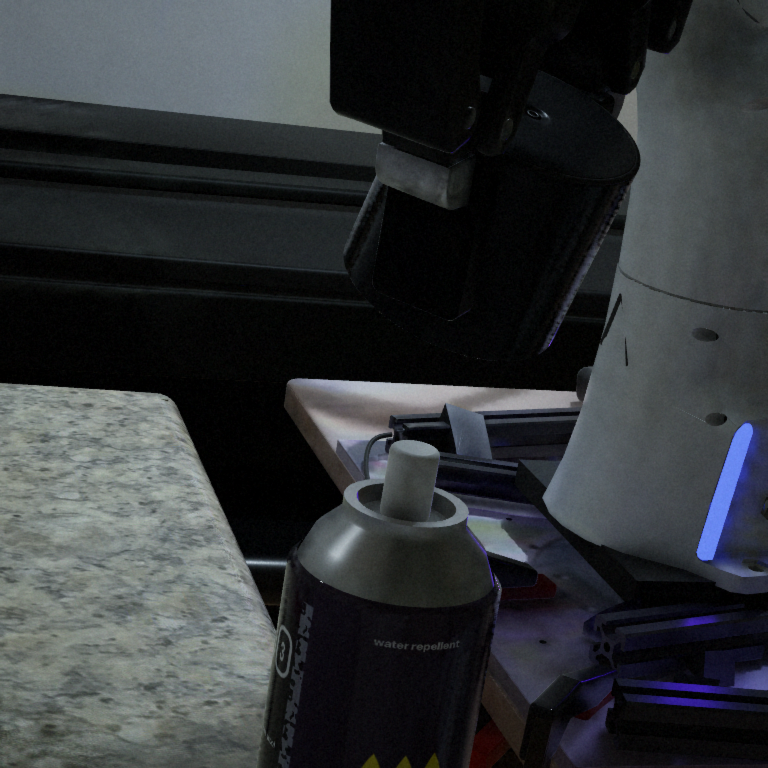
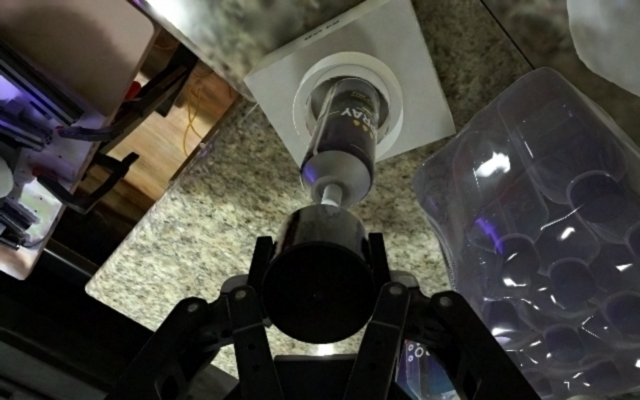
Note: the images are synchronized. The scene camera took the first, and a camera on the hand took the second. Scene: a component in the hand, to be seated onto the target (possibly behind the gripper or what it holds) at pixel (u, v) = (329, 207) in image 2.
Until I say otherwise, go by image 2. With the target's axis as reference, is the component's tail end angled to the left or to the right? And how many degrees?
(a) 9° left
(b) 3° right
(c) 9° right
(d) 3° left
b
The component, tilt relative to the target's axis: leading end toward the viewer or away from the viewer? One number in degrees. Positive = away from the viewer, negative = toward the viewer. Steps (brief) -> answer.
If it were straight, the component would be seen about 46° from end-on
It's seen about 26° from end-on
Its tail end leans 46 - 26 = 20° toward the viewer, so its leading end points away from the viewer
Answer: +20
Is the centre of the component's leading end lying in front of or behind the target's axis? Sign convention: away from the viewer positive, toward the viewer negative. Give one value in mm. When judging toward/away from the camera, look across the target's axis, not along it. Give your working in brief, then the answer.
Image 2: leading end at [322, 248], target at [329, 207]
Image 1: leading end at [450, 289], target at [415, 447]
Let g be the gap along the axis, d the offset away from image 2's camera, and s the offset to the right in image 2
s ≈ 0.5 mm
In image 2 it looks 23.0 mm out along the axis: 0.64 g + 0.77 d = 23.0
In image 1 it looks 36.6 mm out along the axis: 0.95 g + 0.2 d - 0.26 s = 36.6
Solving: g = 39.2 mm, d = -2.7 mm
Answer: -2.7
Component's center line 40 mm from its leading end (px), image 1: [519, 143]
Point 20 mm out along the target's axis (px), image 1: [429, 366]
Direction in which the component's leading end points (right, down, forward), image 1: [-0.36, 0.77, 0.53]
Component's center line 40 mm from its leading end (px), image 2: [319, 287]
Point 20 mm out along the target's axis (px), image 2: [325, 228]
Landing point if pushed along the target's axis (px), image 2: [331, 204]
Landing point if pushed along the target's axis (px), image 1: [422, 451]
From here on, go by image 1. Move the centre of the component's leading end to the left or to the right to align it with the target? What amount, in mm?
Left, 1.8 mm
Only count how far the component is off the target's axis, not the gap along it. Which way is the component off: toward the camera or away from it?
Toward the camera, 2.0 mm.
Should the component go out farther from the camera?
Yes
